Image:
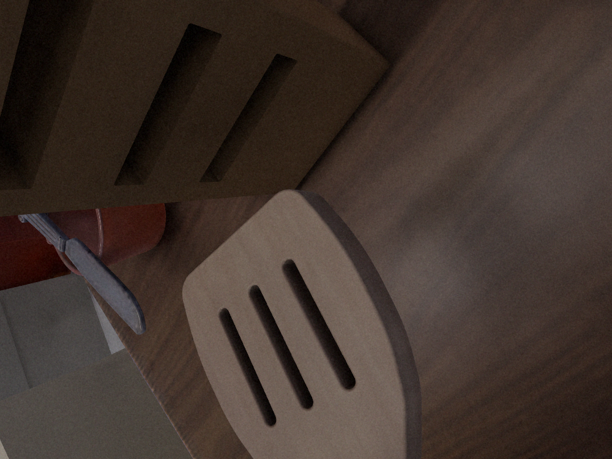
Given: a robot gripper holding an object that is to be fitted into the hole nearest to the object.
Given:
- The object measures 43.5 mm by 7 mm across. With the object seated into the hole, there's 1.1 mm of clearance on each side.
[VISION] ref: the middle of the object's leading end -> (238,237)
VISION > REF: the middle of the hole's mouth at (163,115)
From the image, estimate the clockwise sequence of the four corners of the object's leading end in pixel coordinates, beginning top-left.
(179,282), (283,182), (306,185), (204,279)
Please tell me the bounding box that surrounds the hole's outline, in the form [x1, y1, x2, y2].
[113, 22, 222, 185]
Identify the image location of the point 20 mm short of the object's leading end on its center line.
(280,324)
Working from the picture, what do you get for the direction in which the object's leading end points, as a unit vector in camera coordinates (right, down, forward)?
[-0.46, -0.83, 0.31]
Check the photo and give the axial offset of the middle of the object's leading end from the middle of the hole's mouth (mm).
37
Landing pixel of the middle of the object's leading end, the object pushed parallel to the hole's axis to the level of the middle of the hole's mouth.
(151,120)
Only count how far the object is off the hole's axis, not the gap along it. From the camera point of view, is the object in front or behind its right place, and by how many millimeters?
In front, 1 mm
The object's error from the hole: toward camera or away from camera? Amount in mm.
Toward camera, 1 mm.
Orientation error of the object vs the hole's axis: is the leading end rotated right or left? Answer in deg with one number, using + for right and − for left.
10
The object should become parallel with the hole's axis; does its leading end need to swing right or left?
Left
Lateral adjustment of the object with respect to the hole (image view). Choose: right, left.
Right
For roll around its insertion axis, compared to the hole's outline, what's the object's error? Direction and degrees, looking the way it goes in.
Clockwise 4°
